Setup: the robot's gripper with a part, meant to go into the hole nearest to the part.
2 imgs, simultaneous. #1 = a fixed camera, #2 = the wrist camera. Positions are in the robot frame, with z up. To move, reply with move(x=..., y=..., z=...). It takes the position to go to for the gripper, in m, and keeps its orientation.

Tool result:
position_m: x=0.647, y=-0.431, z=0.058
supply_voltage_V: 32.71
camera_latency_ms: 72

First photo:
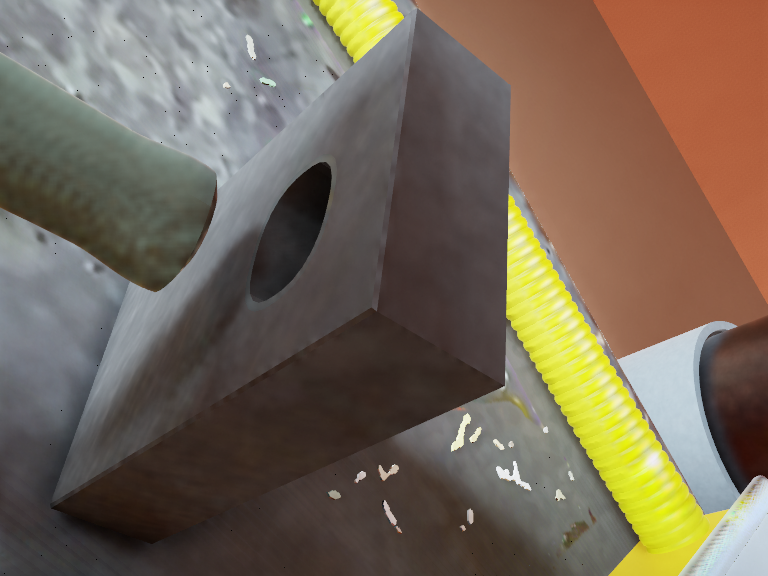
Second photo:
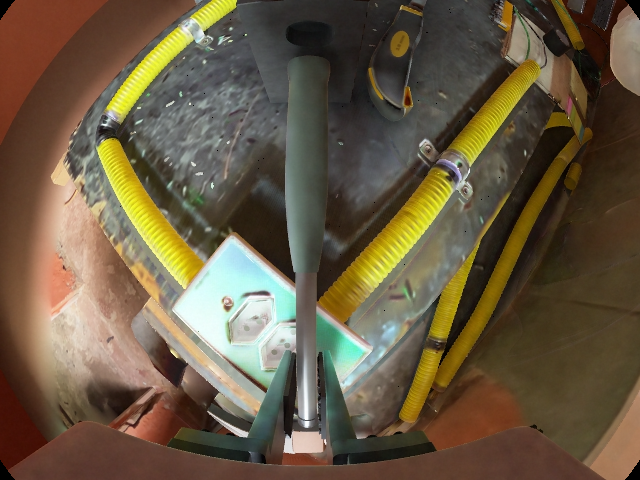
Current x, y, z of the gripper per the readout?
x=0.647, y=-0.431, z=0.058
